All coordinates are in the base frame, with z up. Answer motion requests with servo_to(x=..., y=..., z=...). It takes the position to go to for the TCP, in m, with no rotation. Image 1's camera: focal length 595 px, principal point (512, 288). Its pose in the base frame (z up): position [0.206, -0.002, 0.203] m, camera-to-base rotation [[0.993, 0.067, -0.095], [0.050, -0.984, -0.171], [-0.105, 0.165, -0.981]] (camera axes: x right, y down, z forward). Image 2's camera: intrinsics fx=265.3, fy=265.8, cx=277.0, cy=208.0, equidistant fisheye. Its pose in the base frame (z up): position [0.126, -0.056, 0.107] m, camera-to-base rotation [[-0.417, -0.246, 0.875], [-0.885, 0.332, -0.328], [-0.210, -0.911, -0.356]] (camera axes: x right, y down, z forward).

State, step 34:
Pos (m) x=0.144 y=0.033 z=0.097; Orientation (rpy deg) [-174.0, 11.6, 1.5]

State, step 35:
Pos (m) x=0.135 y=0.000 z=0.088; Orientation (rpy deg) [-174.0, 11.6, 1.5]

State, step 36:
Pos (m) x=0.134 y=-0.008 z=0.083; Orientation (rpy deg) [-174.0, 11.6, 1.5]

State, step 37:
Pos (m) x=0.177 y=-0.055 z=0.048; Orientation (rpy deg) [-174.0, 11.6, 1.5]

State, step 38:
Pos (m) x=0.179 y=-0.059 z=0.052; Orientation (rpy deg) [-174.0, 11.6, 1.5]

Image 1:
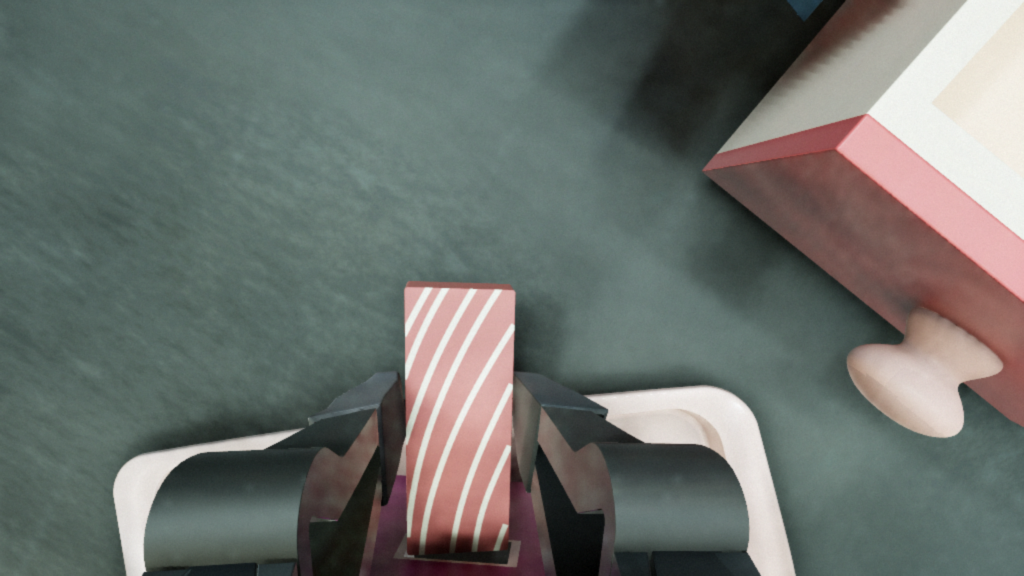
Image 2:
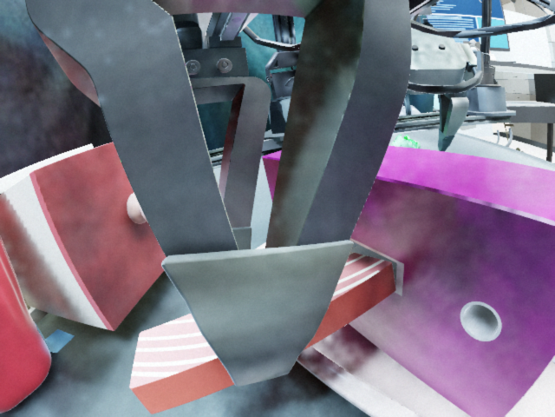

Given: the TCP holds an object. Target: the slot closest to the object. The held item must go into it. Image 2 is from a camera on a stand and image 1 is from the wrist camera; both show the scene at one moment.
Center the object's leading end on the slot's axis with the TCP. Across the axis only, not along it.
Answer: servo_to(x=0.180, y=-0.059, z=0.054)

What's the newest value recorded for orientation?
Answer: [-174.0, 11.6, 1.5]

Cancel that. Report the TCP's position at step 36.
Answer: x=0.134 y=-0.008 z=0.083
